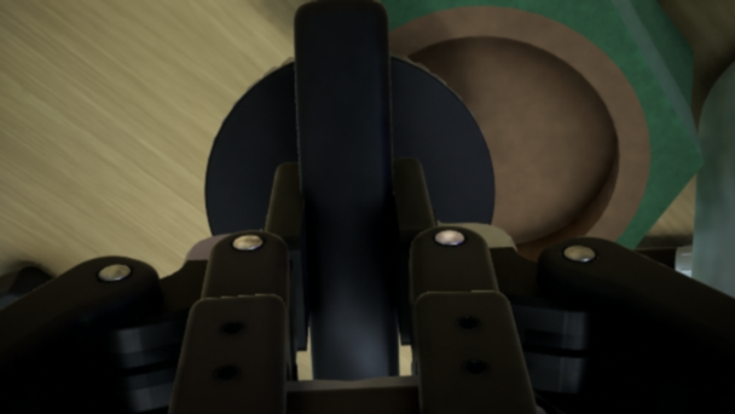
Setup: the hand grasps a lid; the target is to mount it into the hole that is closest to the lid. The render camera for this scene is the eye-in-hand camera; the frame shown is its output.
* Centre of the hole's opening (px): [482, 162]
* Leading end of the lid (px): [350, 177]
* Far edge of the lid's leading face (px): [321, 298]
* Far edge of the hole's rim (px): [445, 263]
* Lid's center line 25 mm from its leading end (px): [350, 203]
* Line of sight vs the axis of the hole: 29°
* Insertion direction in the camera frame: [0.20, -0.54, 0.82]
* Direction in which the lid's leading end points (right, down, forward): [-0.03, -0.28, 0.96]
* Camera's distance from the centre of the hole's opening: 22.7 cm
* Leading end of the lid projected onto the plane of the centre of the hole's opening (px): [362, 150]
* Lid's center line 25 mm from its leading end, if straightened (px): [326, 231]

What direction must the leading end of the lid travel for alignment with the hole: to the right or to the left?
Right

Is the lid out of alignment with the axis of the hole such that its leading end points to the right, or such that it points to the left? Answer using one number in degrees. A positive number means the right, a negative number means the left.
-8

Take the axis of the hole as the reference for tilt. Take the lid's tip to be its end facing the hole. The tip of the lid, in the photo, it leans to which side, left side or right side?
left

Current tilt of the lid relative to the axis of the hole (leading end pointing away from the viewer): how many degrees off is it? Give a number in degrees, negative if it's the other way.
20

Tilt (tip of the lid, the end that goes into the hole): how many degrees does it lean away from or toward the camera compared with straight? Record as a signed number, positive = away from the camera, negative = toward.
20°
